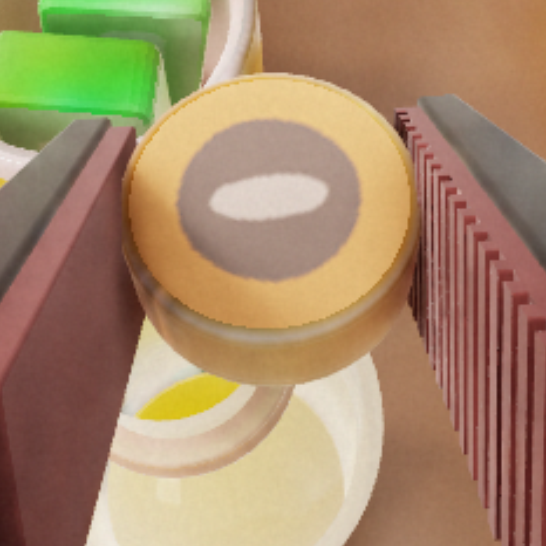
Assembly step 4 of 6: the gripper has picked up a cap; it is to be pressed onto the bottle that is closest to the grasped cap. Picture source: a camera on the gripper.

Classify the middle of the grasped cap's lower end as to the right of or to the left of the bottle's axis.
right
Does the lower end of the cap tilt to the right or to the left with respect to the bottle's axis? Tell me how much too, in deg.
right, 1 degree
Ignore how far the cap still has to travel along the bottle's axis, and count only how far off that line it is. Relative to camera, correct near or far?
Near
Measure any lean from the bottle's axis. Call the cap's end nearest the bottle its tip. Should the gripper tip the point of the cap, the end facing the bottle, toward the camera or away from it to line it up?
Away from it
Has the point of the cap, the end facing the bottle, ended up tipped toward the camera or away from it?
Toward the camera
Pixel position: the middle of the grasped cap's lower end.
(273, 252)
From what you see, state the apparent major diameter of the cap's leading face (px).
281 px
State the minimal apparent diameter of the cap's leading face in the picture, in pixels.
254 px
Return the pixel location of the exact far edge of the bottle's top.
(154, 232)
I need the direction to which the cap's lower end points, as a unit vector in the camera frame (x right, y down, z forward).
[0.04, 0.43, 0.90]
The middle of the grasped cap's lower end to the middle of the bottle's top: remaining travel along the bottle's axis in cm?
2.58 cm
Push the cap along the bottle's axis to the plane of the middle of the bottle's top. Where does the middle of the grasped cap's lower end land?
(274, 317)
